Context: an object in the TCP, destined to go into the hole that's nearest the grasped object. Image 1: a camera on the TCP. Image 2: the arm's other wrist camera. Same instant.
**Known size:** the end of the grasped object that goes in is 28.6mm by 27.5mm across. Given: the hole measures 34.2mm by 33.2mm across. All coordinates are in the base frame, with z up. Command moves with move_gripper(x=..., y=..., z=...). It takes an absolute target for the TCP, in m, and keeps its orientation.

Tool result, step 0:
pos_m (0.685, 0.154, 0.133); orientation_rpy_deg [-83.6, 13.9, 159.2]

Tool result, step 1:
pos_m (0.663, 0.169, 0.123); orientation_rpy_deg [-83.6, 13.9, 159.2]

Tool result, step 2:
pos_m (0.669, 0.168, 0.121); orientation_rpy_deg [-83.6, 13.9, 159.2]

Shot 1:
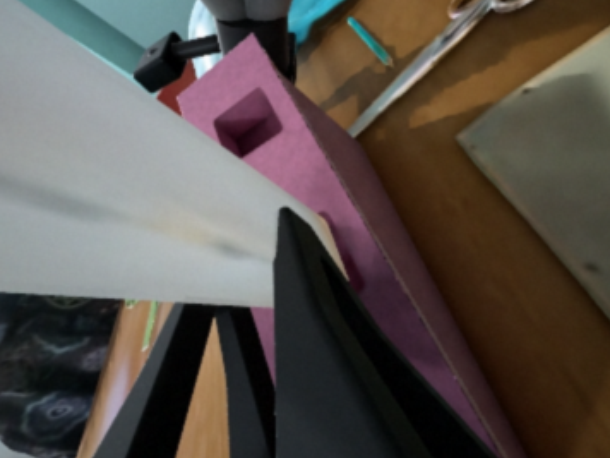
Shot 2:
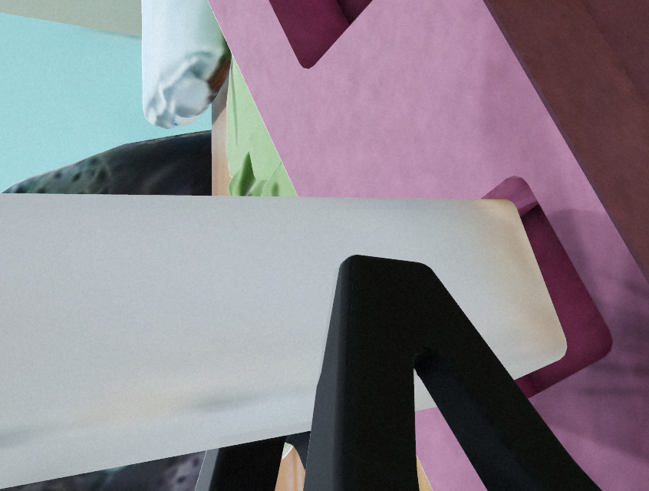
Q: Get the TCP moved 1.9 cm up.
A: move_gripper(x=0.669, y=0.168, z=0.140)
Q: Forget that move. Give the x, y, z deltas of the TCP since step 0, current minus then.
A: (-0.016, 0.014, -0.012)
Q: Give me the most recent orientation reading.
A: [-83.6, 13.9, 159.2]
